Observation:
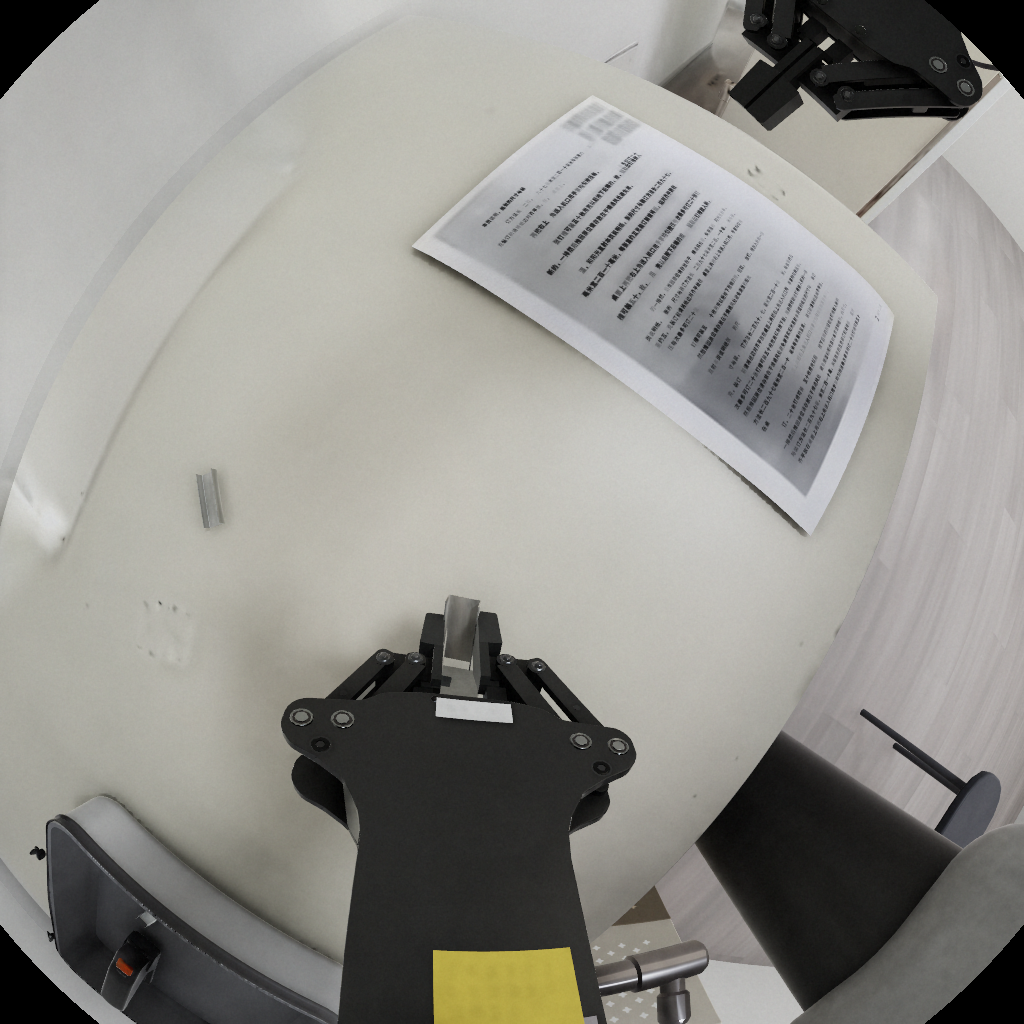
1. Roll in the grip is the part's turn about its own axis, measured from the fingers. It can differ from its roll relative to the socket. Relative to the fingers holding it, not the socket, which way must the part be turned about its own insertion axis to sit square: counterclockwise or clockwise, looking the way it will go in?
Counterclockwise

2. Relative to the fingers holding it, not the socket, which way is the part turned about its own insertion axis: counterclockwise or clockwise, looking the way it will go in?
Clockwise

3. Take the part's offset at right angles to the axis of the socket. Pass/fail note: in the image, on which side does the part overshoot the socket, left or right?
Right

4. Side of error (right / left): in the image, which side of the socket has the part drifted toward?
Right

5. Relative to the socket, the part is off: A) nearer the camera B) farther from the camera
A

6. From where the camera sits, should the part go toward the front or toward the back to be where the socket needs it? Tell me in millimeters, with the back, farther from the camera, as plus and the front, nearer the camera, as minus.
+1.2 mm

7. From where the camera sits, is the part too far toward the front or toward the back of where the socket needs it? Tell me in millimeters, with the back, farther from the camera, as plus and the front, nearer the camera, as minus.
-1.2 mm
